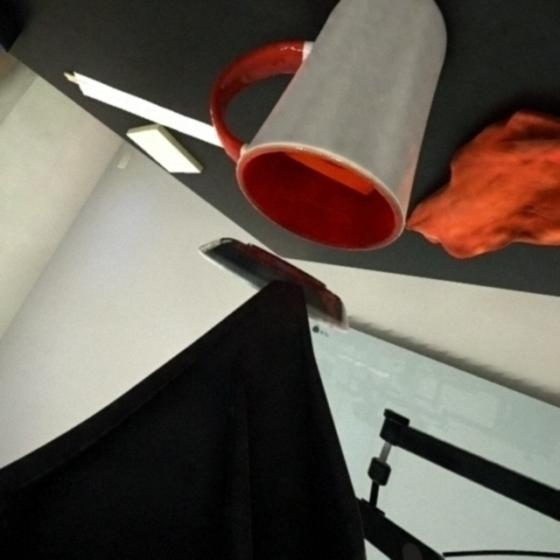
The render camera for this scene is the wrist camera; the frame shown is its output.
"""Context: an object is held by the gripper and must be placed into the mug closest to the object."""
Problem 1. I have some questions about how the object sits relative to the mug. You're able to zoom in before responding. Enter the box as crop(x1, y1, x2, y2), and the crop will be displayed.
crop(160, 120, 460, 420)
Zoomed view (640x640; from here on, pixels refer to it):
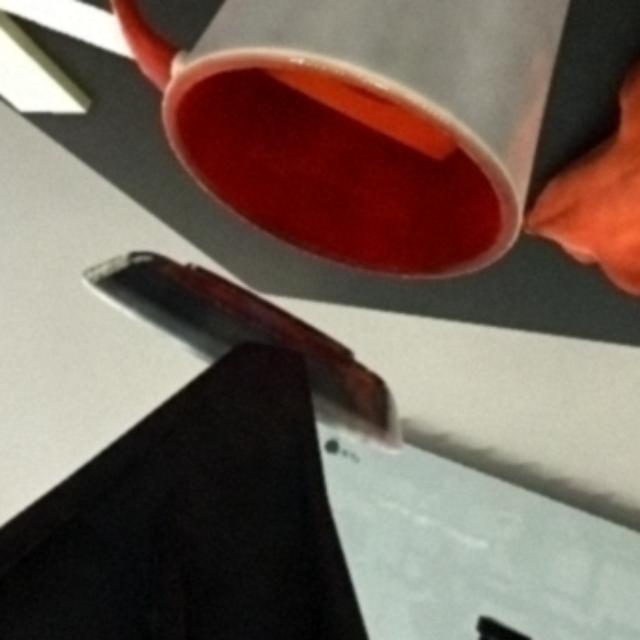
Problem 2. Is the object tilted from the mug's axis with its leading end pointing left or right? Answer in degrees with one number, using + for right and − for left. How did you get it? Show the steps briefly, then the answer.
Leading end at (271, 308)
10 mm back along its center line: (252, 343)
If it were straight, that would be at (256, 345)
The difference has a component of 4.3 px left
At about 4.06 px/mm, that's 4.3 / 4.06 = 1.1 mm
Its rear end leans asin(1.1 / 10) = 6° that way, so its leading end points right
Answer: 6
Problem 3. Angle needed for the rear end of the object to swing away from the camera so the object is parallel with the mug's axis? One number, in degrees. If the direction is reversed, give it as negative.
-12
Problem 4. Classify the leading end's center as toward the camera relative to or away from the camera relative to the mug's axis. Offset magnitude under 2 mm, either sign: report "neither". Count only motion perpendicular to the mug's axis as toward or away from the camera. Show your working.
Leading end at (271, 308), mug at (327, 194)
Gap along the axis ≈ 31.6 mm
Pushed straight in, it lands at (318, 198)
Its miss has a component of 7.4 px away from the camera
Scale that way ≈ 1.8 px/mm
Offset = 7.4 / 1.8 = 4.1 mm
Answer: away
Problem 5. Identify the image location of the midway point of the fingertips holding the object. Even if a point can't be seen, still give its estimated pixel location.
(262, 357)
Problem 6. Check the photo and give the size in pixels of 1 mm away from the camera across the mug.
1.9
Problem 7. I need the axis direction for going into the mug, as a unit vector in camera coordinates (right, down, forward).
[0.38, -0.91, 0.18]
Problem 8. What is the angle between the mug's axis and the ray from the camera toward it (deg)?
64°
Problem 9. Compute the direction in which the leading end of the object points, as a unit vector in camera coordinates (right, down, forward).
[0.48, -0.87, -0.02]
